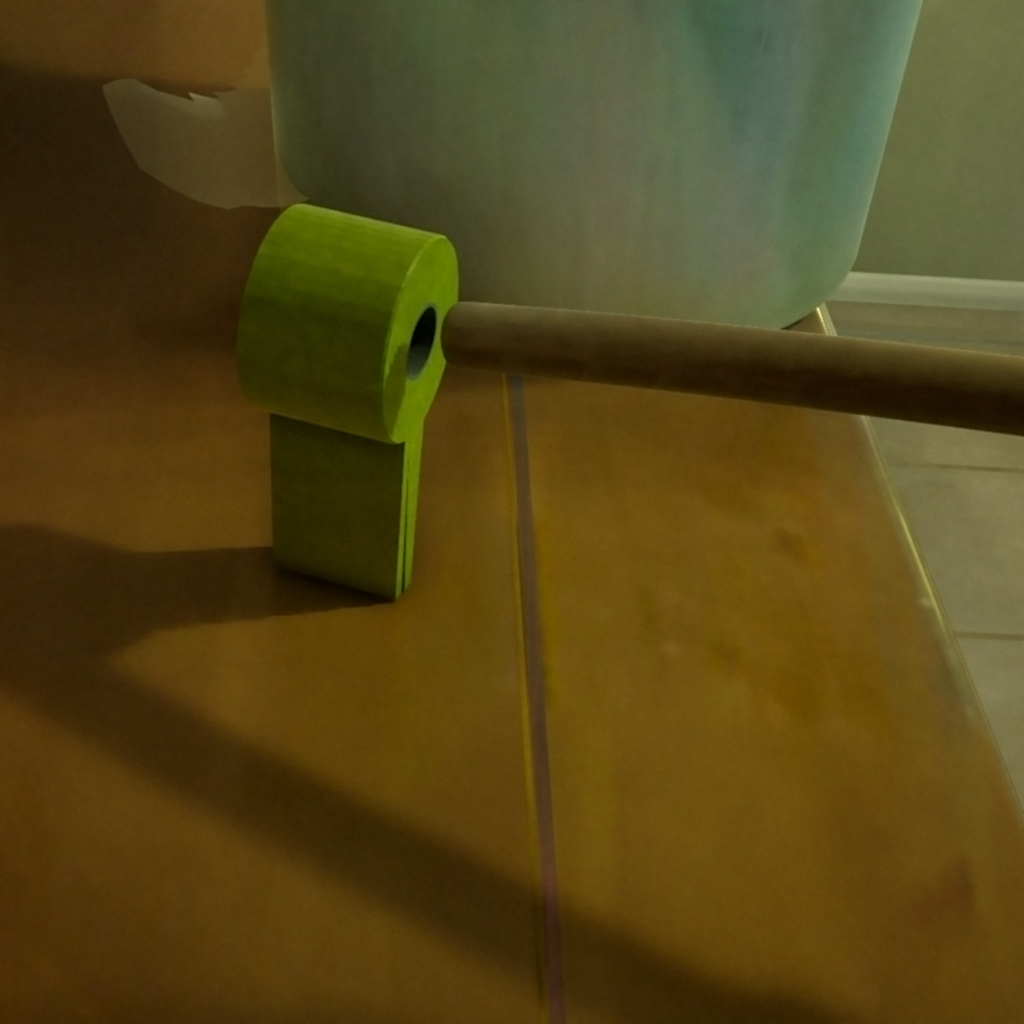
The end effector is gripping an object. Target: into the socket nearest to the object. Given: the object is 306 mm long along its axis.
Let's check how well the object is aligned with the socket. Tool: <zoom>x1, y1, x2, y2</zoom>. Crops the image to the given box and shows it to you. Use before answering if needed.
<zoom>270, 120, 630, 480</zoom>
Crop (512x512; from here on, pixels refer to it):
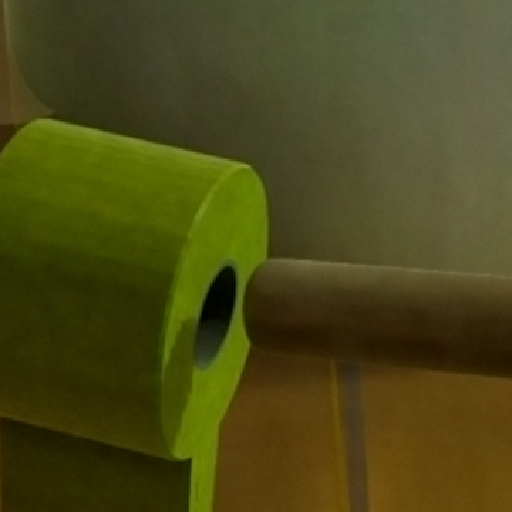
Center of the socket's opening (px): (216, 315)
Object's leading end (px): (253, 304)
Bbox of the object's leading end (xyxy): [233, 258, 271, 350]
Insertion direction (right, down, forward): [-0.95, -0.25, 0.21]
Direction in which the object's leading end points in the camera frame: [-0.92, -0.12, 0.36]
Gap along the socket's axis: 6.8 mm
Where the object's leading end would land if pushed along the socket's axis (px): (199, 291)
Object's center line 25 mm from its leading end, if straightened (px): (455, 353)

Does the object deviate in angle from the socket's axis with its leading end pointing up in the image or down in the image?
Down

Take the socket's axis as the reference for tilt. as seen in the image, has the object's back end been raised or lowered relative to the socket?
it's been raised.

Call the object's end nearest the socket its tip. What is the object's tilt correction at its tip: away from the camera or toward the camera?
The tip needs 9° toward the camera.

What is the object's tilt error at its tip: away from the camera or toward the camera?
The tip is off by 9° away from the camera.

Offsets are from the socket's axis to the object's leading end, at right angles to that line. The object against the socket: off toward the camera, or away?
toward the camera
